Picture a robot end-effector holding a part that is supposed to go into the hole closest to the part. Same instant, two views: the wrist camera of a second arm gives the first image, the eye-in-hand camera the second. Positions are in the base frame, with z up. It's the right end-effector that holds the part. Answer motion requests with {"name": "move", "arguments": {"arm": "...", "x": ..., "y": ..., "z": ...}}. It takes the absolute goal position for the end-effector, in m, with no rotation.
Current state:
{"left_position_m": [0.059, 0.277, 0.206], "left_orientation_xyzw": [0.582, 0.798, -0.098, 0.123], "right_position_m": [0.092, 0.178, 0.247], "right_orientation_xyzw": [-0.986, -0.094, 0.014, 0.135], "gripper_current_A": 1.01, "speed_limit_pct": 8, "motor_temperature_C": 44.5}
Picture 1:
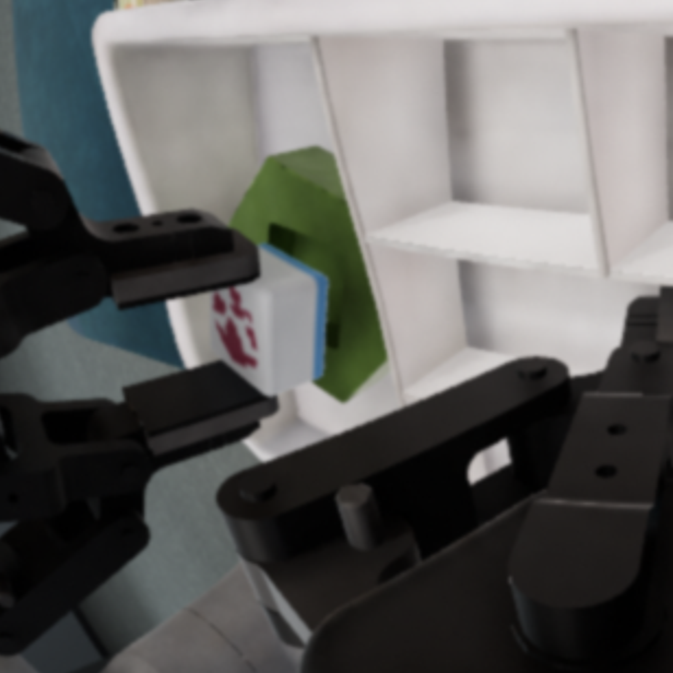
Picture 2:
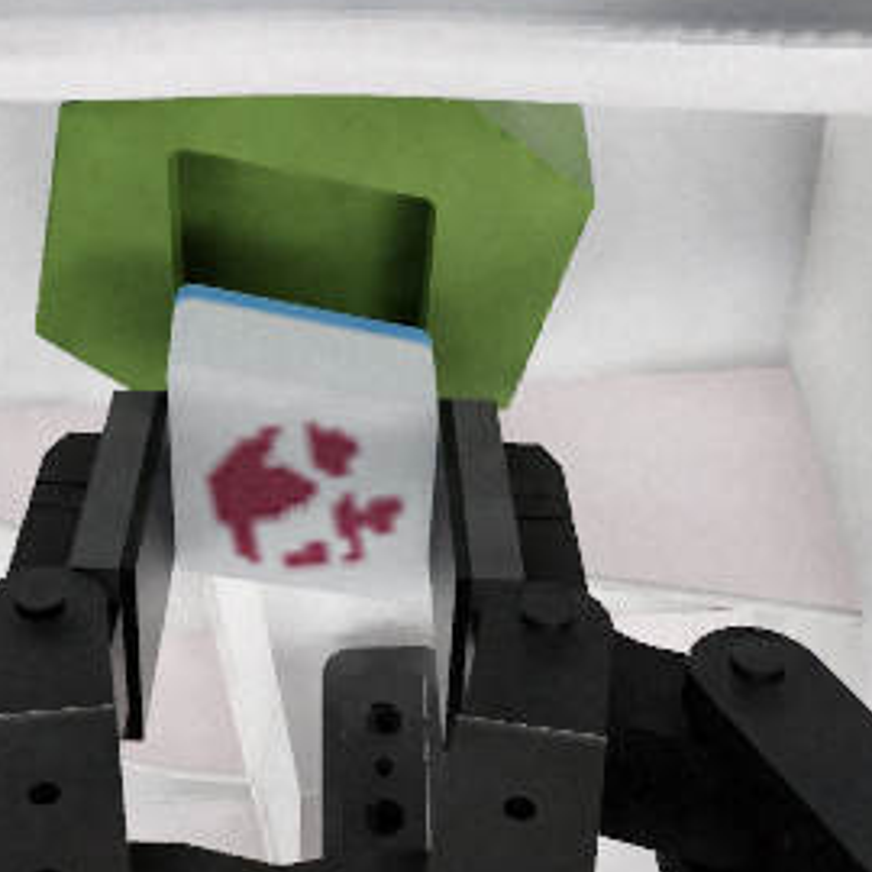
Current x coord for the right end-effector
0.092
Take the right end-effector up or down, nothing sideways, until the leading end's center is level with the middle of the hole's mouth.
{"name": "move", "arguments": {"arm": "right", "x": 0.092, "y": 0.178, "z": 0.235}}
